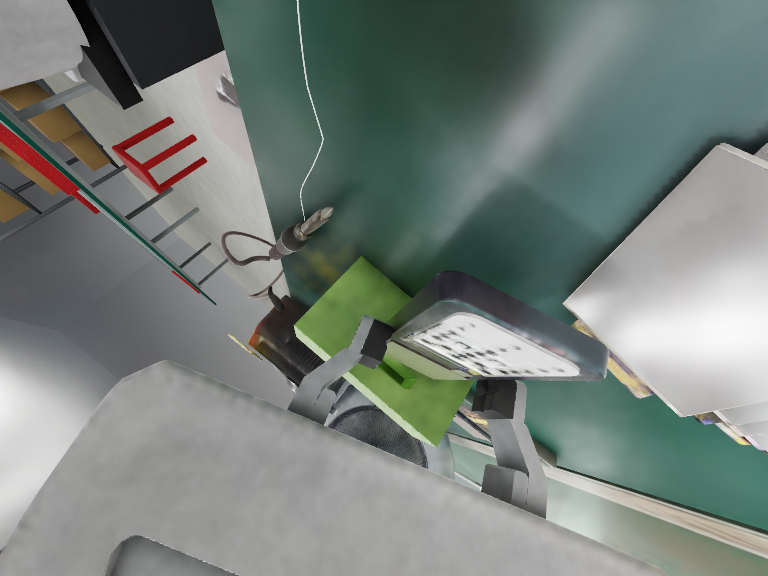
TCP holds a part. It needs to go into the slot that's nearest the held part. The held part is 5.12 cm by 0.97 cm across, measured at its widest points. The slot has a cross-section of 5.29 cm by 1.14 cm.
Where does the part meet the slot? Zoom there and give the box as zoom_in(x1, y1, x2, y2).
zoom_in(310, 200, 660, 550)
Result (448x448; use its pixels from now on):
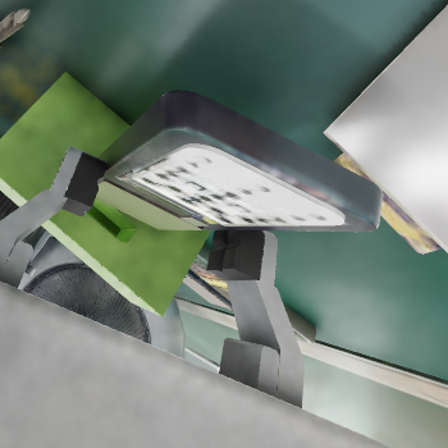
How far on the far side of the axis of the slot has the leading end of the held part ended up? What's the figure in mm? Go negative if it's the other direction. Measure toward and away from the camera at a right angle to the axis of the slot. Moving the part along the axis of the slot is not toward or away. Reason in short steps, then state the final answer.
Leading end at (119, 201), slot at (93, 204)
Gap along the axis ≈ 2.2 mm
Pushed straight in, it lands at (118, 202)
Its miss has a component of 24.1 px away from the camera
Scale that way ≈ 1.8 px/mm
Offset = 24.1 / 1.8 = 13.4 mm
So: 13.4
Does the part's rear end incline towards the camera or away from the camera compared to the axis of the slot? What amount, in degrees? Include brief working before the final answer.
If it were straight, the part would be seen about 19° from end-on
It's seen about 15° from end-on
Its rear end leans 19 - 15 = 4° towards the camera, so its leading end points away from the camera
So: 4 deg towards
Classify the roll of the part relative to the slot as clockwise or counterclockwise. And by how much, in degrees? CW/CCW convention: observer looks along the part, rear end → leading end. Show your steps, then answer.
Across its leading end, its midline runs from (116, 209) to (122, 193)
Matched to the slot, that would run from (114, 208) to (124, 195)
So it's rolled about 14° counterclockwise
So: 14 deg counterclockwise
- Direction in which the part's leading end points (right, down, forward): [-0.18, 0.30, 0.94]
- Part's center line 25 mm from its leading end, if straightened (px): (135, 196)
